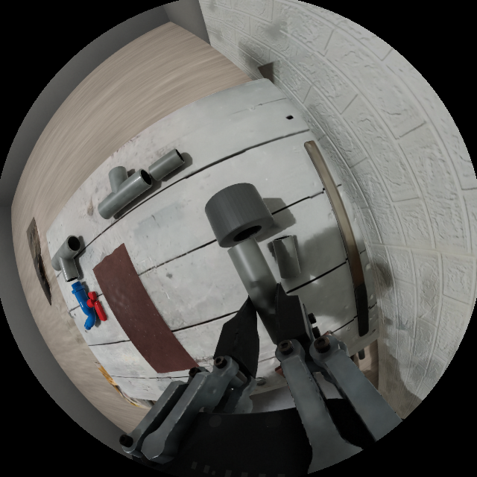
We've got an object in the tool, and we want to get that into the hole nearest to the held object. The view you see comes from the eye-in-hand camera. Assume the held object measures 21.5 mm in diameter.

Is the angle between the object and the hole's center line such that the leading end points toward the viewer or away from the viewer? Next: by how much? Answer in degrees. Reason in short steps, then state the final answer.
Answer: If it were straight, the object would be seen about 76° from end-on
It's seen about 83° from end-on
Its tail end leans 83 - 76 = 7° away from the viewer, so its leading end points toward the viewer
So: 7° toward
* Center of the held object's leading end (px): (240, 244)
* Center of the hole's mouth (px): (247, 233)
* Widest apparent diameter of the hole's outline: 32 px
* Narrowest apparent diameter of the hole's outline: 9 px
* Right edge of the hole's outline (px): (261, 226)
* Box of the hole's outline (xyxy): [232, 225, 261, 241]
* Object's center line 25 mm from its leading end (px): (256, 276)
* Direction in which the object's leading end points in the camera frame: [-0.44, -0.89, 0.15]
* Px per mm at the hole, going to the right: 1.4
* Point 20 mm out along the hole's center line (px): (259, 258)
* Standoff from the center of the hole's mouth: 6.0 mm
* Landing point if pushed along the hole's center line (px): (237, 237)
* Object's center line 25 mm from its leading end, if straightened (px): (256, 276)
